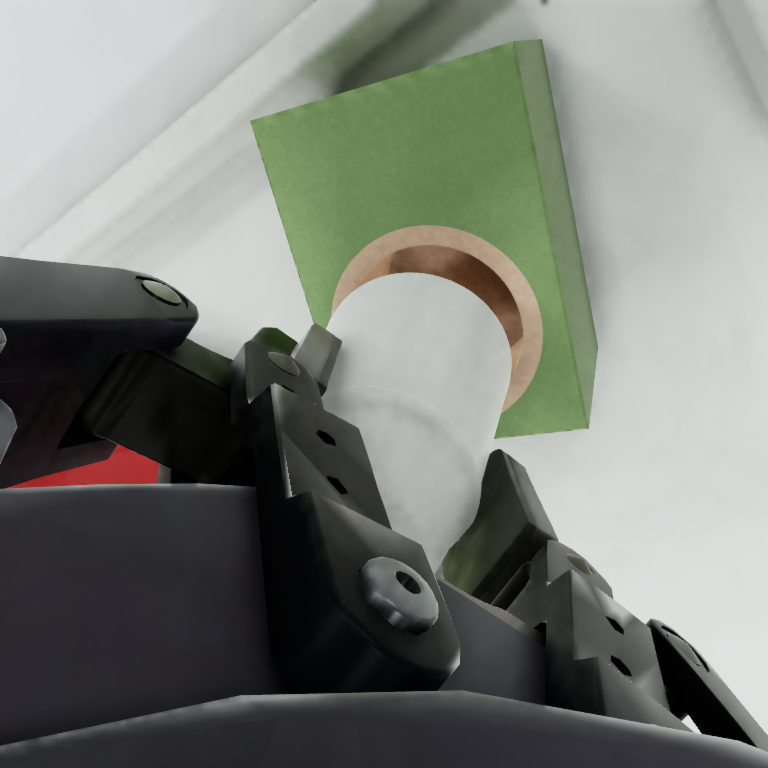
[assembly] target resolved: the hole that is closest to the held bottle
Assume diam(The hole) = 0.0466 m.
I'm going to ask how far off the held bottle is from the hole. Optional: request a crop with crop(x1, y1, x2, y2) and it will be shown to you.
crop(260, 180, 620, 540)
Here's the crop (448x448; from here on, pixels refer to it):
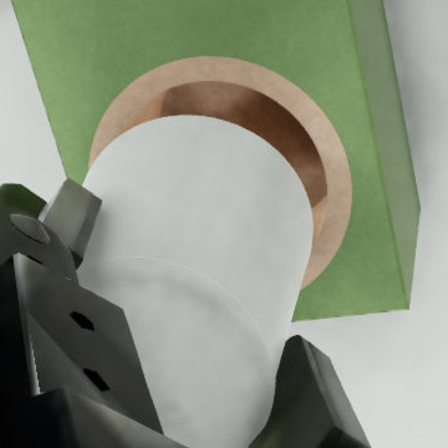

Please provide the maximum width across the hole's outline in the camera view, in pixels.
223 px

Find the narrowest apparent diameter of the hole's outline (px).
203 px

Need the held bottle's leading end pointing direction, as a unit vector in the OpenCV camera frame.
[0.20, -0.49, 0.85]

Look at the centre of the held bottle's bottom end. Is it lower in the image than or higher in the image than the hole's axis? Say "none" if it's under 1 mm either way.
none

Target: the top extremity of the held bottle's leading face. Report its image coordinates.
(194, 114)

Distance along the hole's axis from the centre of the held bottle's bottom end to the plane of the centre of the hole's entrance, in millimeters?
18 mm

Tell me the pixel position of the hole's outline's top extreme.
(218, 81)

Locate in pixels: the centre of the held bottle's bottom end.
(194, 224)

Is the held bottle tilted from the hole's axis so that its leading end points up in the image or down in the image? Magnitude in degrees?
up, 5.1 degrees

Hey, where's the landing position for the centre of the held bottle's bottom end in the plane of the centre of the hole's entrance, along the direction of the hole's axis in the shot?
(215, 192)

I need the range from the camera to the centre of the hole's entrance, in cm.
19.7 cm

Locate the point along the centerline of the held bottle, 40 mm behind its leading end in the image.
(153, 343)

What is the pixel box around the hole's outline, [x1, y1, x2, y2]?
[110, 80, 327, 290]

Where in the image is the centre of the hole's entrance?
(215, 190)

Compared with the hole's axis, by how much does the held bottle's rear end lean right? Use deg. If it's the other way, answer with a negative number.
5.2
